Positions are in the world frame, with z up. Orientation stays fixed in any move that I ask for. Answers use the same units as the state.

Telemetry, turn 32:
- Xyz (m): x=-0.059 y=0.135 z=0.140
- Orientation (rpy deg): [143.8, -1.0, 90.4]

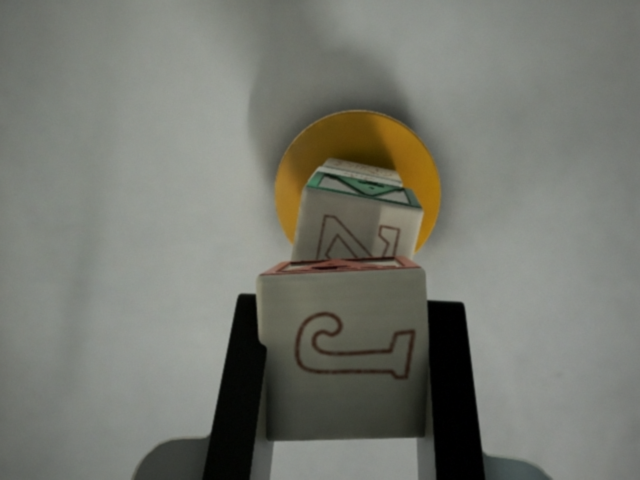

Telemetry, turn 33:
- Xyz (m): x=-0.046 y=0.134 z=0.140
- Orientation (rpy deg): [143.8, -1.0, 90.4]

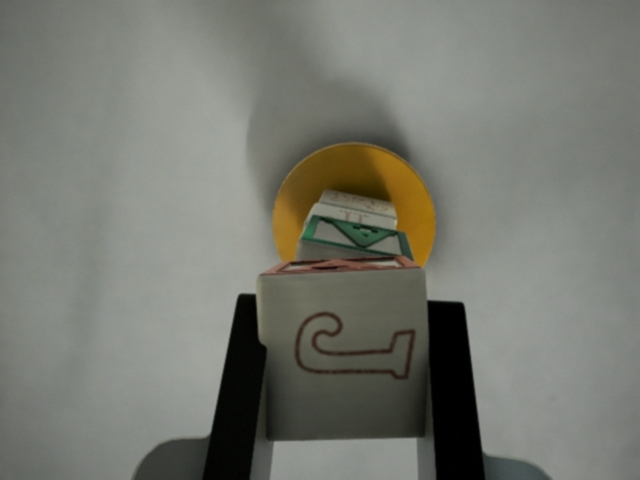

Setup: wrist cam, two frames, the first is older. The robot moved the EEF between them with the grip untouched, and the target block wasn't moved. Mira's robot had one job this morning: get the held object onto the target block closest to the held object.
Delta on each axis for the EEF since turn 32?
x=0.013 y=-0.001 z=0.000
